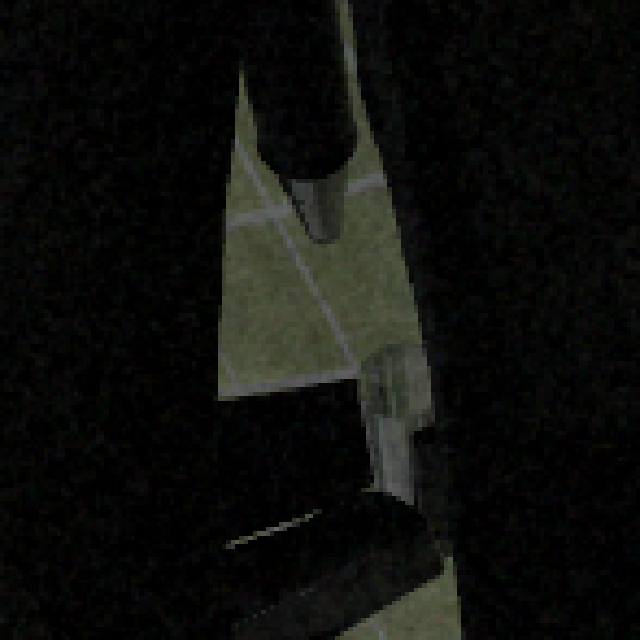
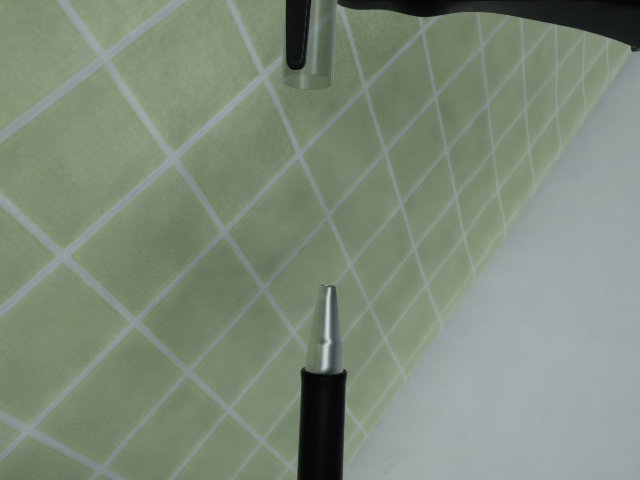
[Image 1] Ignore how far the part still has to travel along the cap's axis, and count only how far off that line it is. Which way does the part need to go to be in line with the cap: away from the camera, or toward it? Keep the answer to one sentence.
It needs to go away from the camera.
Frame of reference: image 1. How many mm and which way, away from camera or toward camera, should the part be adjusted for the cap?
1.9 mm away from the camera.
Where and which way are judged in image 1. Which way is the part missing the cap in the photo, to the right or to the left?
It's missing it to the left.
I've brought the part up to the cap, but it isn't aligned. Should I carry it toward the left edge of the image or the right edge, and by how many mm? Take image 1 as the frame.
The right edge, 5.4 mm
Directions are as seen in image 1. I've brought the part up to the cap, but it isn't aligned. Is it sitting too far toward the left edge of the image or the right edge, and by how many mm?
The left edge, 5.4 mm
